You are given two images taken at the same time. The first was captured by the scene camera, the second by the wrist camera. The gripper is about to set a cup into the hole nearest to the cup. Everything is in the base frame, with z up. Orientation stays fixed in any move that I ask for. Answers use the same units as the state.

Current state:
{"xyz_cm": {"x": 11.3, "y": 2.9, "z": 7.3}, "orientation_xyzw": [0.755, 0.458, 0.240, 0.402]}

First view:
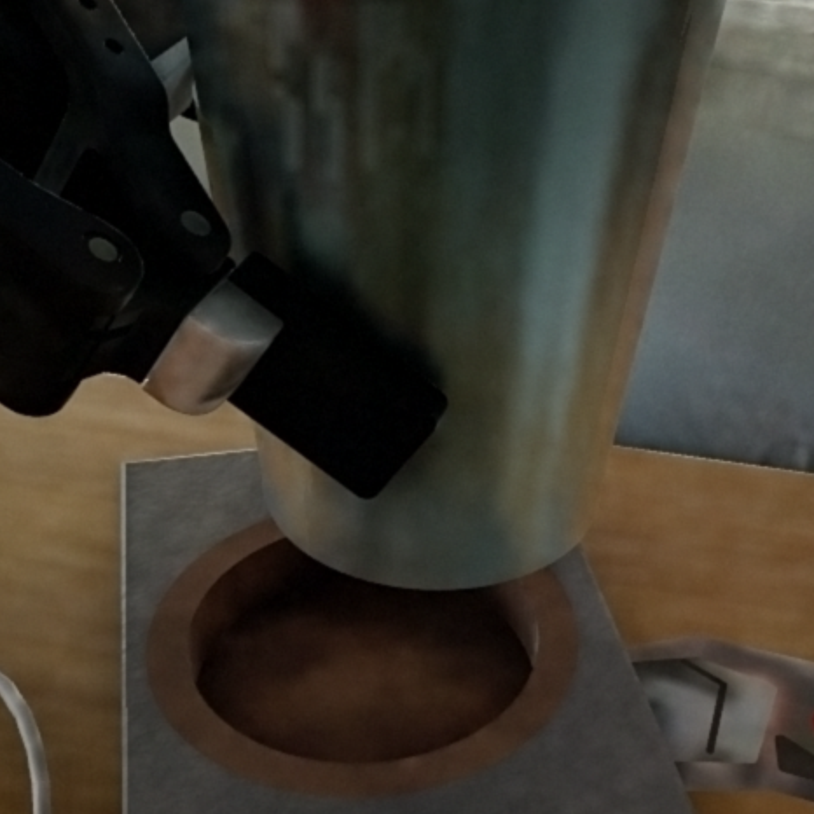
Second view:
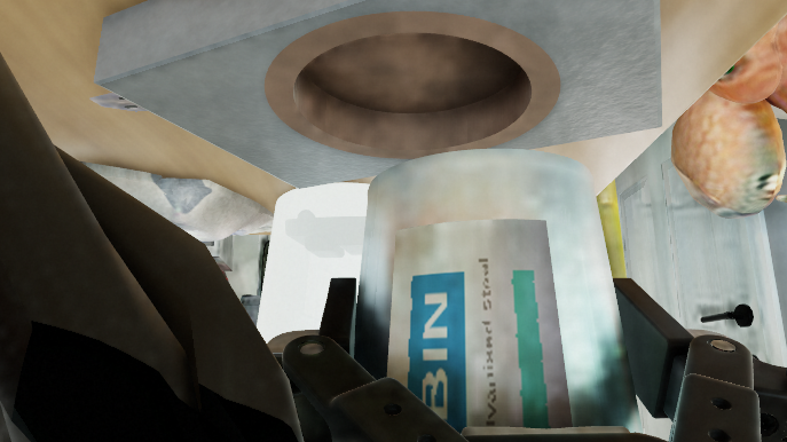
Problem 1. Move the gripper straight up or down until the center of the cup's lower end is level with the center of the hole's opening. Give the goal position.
{"x": 11.3, "y": 2.9, "z": 5.0}
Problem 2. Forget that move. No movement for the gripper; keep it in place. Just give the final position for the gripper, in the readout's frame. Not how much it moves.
{"x": 11.3, "y": 2.9, "z": 7.3}
